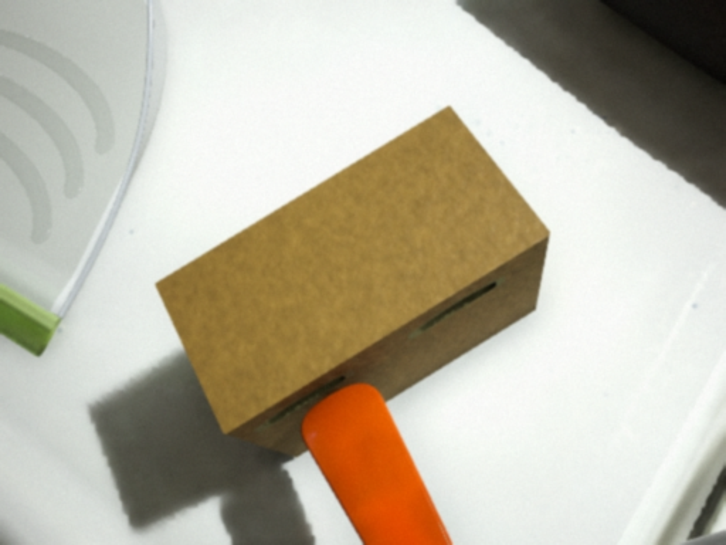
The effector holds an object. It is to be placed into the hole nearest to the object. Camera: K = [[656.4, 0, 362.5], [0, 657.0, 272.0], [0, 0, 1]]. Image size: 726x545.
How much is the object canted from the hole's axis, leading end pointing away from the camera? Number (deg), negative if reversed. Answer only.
0

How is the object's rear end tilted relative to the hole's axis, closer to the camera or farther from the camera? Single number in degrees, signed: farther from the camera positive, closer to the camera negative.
0

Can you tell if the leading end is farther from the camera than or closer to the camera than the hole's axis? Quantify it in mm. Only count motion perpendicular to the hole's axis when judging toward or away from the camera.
3.2 mm farther

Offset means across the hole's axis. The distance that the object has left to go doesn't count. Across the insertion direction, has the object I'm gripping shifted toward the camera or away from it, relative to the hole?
It has shifted away from the camera.

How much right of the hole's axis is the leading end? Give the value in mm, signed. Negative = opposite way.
6.6

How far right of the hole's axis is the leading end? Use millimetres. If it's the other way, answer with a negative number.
6.6

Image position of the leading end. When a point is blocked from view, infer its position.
(330, 395)

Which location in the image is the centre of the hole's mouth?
(303, 400)

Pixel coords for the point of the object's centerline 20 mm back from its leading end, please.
(367, 465)

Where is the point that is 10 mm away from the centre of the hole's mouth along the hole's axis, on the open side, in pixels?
(322, 435)

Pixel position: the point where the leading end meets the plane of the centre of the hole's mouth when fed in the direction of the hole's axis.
(328, 391)

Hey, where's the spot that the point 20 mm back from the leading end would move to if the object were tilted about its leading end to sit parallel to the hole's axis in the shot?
(368, 464)
